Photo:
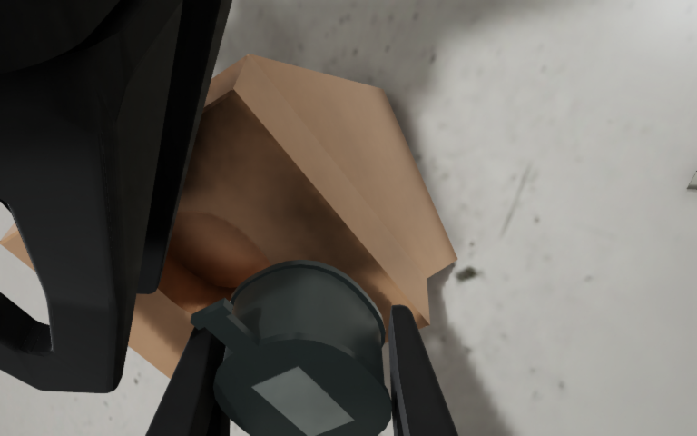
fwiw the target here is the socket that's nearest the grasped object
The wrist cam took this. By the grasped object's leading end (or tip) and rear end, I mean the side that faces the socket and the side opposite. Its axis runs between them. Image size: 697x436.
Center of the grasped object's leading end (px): (308, 321)
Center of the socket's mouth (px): (207, 270)
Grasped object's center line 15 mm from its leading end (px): (305, 379)
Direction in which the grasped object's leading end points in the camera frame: [-0.02, -0.60, 0.80]
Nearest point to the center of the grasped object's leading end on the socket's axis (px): (188, 326)
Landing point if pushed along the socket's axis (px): (316, 264)
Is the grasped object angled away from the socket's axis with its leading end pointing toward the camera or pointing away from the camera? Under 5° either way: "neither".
neither
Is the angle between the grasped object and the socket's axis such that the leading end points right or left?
Left
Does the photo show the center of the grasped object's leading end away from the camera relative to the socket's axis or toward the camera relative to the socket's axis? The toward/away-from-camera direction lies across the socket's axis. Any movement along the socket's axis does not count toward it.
Toward
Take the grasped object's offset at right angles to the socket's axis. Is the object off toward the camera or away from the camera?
toward the camera
